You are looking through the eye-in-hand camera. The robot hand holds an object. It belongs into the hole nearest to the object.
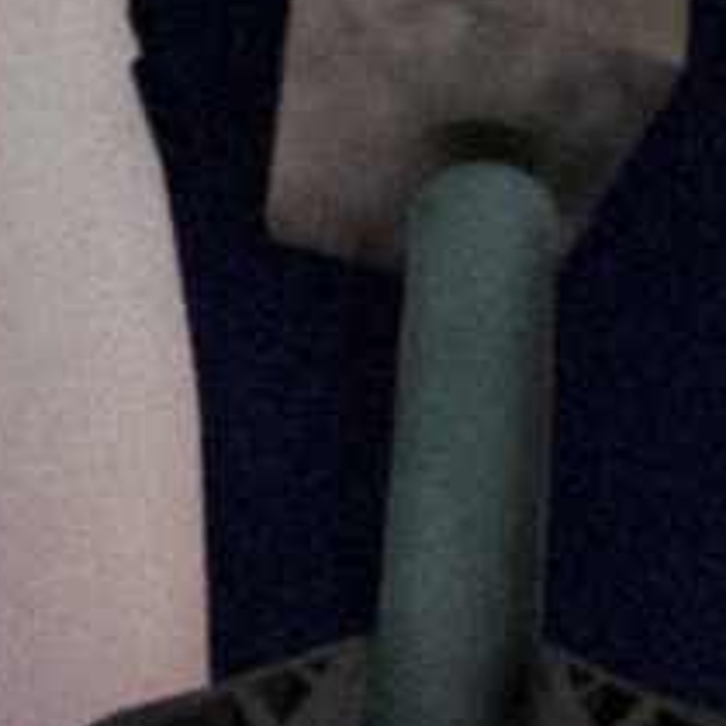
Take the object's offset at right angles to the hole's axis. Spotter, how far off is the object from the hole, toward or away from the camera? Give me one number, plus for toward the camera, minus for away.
-2.2 mm

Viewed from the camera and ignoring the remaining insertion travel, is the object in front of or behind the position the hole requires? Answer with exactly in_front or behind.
behind

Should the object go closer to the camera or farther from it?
Closer

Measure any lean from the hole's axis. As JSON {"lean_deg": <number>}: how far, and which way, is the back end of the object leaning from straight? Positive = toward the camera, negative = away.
{"lean_deg": -6}

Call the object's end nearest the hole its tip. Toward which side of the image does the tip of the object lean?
Left

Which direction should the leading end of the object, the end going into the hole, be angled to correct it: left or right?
right

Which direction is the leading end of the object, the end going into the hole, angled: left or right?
left
